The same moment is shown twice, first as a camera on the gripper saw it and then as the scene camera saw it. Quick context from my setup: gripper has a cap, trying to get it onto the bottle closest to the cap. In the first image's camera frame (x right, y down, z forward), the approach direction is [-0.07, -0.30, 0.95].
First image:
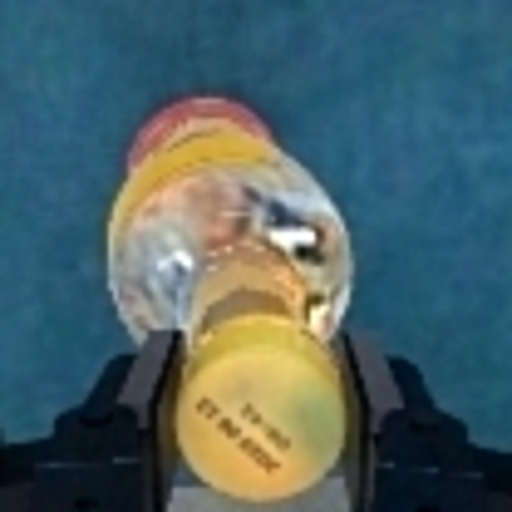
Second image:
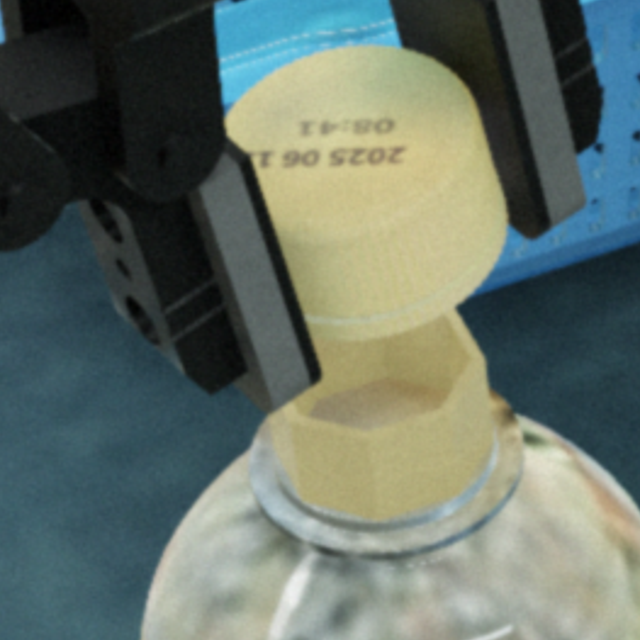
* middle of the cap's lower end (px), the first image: x=260, y=387
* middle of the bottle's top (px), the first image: x=248, y=335
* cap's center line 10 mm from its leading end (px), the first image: x=260, y=411
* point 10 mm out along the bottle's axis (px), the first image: x=253, y=353
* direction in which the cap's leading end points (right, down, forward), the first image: [0.05, -0.30, 0.95]
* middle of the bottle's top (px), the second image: x=372, y=363
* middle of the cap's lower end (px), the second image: x=371, y=240
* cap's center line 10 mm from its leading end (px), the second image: x=353, y=177
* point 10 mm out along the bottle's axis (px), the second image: x=363, y=298
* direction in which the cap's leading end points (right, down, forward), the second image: [0.25, 0.67, 0.70]
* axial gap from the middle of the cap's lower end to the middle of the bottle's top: 20.3 mm
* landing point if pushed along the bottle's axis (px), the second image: x=390, y=373
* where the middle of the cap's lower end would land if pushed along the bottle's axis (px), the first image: x=250, y=347
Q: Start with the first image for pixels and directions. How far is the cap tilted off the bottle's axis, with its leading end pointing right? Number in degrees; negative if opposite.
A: 6.7
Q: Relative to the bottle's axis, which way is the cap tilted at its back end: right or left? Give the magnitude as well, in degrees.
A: 6.7 degrees left
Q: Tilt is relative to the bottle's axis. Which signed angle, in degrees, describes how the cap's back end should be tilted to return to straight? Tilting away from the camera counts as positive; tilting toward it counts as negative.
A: +1.7°
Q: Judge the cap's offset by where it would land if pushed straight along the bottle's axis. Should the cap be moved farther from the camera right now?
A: No
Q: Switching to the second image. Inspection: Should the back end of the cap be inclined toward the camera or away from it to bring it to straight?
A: The back end should be inclined 3.3° away from the camera.
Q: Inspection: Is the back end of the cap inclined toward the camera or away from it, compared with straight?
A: The back end is inclined 3.3° toward the camera.
